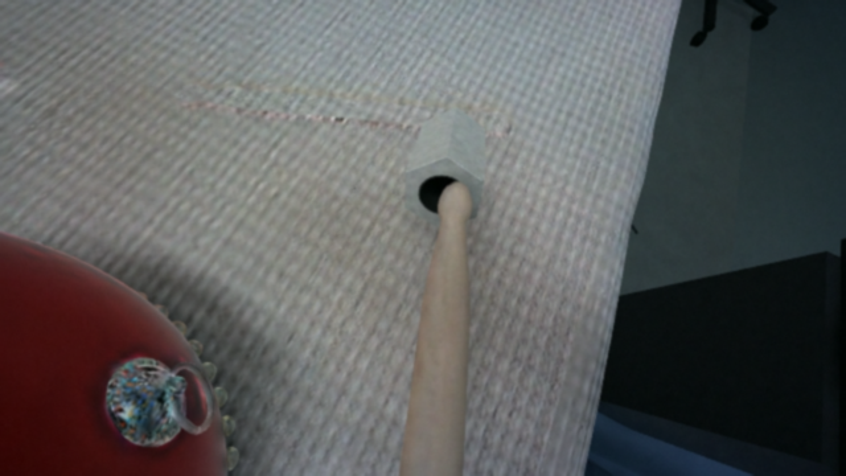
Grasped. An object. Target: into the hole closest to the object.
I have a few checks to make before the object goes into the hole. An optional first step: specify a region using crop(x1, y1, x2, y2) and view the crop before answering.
crop(350, 130, 540, 320)
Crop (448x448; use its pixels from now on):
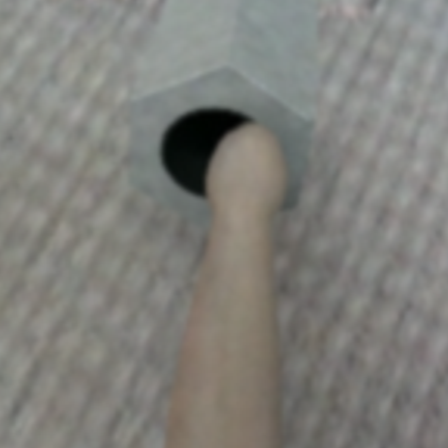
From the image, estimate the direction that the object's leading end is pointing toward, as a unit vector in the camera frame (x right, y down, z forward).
[0.13, -0.83, 0.53]
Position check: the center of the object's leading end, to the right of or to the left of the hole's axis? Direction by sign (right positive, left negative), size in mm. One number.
5.6
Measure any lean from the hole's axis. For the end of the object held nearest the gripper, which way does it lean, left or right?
right
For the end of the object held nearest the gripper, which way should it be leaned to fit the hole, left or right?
left
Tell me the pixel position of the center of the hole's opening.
(216, 156)
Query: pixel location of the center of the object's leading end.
(252, 131)
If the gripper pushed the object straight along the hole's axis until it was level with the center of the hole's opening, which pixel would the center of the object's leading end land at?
(252, 129)
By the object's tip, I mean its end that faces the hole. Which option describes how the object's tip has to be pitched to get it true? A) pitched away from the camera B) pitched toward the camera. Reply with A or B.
A
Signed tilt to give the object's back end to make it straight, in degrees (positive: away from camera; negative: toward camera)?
-14°
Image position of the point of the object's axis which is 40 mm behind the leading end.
(232, 338)
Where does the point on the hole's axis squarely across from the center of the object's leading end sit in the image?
(216, 158)
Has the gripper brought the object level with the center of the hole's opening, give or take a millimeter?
yes
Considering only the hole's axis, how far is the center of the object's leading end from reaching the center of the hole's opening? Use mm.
0.5 mm
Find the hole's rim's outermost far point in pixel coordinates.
(211, 197)
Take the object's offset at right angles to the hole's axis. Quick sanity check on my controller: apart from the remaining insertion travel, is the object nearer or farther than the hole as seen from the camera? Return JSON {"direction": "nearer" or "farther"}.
{"direction": "nearer"}
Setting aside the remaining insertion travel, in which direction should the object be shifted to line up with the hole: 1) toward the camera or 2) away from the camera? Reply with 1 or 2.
2
